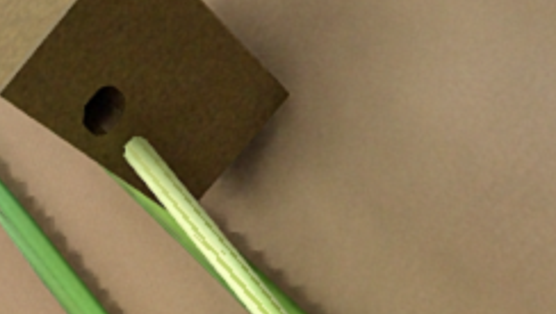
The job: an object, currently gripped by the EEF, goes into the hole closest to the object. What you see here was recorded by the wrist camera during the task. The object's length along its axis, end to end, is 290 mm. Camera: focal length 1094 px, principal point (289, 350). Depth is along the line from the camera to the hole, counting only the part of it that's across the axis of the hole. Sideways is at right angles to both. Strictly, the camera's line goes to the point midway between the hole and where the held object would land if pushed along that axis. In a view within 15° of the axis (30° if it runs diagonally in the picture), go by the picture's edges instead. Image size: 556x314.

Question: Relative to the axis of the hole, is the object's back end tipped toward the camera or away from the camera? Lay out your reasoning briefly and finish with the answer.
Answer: If it were straight, the object would be seen about 48° from end-on
It's seen about 38° from end-on
Its back end leans 48 - 38 = 10° toward the camera, so its leading end points away from the camera
Answer: Toward
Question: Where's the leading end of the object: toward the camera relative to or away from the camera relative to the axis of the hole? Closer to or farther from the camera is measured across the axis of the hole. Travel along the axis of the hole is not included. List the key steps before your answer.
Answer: Leading end at (133, 146), hole at (104, 111)
Gap along the axis ≈ 1.0 mm
Pushed straight in, it lands at (130, 143)
Its miss has a component of 41.2 px away from the camera
Scale that way ≈ 4.52 px/mm
Offset = 41.2 / 4.52 = 9.1 mm
Answer: Away
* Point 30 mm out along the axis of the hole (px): (219, 222)
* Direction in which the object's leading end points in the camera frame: [-0.49, -0.60, 0.63]
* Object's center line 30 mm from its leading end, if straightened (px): (246, 256)
